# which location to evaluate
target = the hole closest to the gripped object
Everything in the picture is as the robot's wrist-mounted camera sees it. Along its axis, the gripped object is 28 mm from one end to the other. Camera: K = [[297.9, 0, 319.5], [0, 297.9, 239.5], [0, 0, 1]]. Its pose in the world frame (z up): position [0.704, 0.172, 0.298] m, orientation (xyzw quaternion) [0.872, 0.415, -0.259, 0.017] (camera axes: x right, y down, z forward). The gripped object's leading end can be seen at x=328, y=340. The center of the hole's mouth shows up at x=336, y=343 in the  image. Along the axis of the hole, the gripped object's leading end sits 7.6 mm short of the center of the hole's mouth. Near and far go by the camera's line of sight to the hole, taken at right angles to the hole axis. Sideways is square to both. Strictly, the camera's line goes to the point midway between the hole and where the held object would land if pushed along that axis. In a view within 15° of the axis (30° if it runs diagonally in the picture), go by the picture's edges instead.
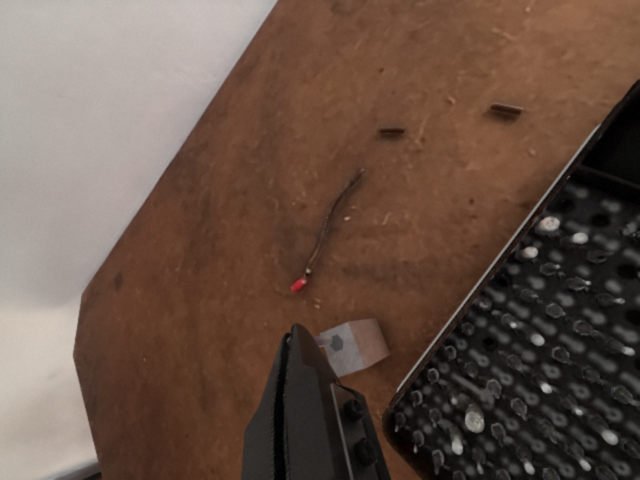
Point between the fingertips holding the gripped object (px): x=295, y=326
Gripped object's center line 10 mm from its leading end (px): x=317, y=341
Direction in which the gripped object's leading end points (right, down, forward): [0.47, 0.23, 0.85]
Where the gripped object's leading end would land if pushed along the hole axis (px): x=335, y=338
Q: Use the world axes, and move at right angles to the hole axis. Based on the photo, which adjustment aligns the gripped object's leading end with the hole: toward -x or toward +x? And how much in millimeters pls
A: +x, 1.9 mm
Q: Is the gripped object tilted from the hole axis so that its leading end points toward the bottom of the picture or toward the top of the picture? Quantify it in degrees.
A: Down, 2°
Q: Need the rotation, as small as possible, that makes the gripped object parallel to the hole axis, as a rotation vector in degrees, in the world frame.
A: [1, 2, 0]
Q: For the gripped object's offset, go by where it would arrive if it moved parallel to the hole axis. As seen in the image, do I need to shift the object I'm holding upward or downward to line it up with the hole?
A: downward
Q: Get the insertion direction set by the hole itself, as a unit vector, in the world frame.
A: [0.00, 0.00, -1.00]
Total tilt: 2°
